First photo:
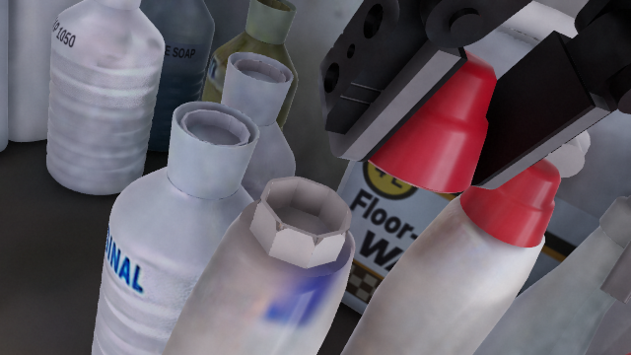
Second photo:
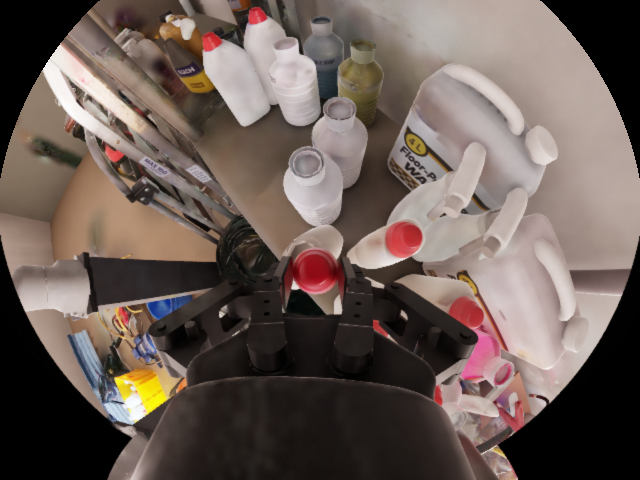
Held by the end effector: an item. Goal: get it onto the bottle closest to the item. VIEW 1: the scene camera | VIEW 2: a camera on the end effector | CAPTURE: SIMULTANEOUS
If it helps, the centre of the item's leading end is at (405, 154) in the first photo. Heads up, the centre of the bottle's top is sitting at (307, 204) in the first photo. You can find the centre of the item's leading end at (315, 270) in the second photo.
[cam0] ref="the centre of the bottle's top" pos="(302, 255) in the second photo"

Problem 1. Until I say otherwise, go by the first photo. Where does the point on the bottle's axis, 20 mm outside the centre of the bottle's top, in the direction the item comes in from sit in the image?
(330, 147)
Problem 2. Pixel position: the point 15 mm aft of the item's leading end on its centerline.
(432, 102)
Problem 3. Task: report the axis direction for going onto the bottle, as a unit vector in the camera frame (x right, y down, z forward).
[-0.32, 0.79, 0.52]
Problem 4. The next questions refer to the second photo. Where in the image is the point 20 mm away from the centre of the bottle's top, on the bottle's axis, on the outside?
(298, 255)
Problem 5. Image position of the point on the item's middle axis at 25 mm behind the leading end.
(314, 270)
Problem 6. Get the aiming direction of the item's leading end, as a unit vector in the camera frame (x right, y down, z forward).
[0.01, 0.15, 0.99]
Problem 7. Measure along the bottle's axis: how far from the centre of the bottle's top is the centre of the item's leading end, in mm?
27.8 mm
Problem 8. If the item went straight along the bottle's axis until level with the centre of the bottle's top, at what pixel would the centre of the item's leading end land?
(318, 269)
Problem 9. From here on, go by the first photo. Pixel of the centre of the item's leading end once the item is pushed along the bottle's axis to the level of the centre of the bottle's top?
(365, 234)
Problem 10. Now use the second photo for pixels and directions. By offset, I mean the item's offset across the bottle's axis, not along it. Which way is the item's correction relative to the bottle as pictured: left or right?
Left
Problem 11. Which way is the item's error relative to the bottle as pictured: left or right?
Right
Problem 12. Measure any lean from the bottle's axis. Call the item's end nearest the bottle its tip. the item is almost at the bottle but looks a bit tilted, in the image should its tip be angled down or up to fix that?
its tip should be angled up.
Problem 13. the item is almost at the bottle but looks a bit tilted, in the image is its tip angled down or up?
its tip is angled down.
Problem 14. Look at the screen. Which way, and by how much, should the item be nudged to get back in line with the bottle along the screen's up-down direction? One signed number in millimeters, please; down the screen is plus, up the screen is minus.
-12.0 mm
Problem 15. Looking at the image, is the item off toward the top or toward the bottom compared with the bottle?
It's off toward the bottom of the image.
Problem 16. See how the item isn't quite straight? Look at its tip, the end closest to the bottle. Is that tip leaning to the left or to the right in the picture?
Left
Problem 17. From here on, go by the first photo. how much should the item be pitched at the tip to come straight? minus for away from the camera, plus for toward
-5°
